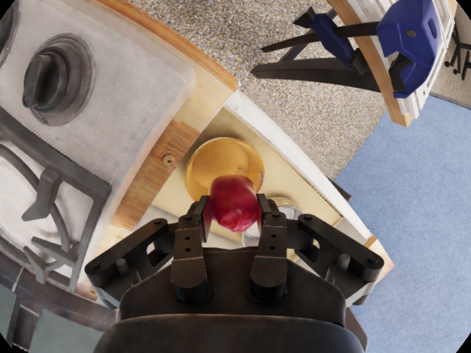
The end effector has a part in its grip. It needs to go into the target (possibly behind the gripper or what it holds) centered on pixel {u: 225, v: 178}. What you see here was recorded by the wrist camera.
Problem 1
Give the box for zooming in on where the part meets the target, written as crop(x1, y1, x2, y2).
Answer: crop(150, 100, 310, 260)
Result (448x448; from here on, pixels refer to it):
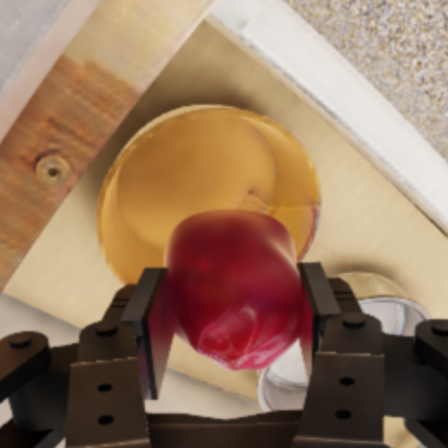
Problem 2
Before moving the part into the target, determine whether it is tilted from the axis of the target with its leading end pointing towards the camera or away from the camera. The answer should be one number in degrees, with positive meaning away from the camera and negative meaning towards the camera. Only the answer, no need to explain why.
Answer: 3
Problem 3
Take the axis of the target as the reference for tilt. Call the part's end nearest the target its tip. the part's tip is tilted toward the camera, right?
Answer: no
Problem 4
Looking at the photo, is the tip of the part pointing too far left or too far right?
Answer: It's pointing too far right.
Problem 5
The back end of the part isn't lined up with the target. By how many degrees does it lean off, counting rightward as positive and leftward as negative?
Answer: -6°
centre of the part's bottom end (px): (228, 262)
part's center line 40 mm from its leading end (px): (248, 345)
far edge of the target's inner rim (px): (247, 298)
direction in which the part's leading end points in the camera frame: [-0.15, -0.46, 0.88]
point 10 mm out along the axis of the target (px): (218, 234)
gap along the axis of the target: 26 mm
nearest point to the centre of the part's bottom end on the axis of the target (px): (230, 259)
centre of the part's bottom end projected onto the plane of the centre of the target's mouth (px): (211, 223)
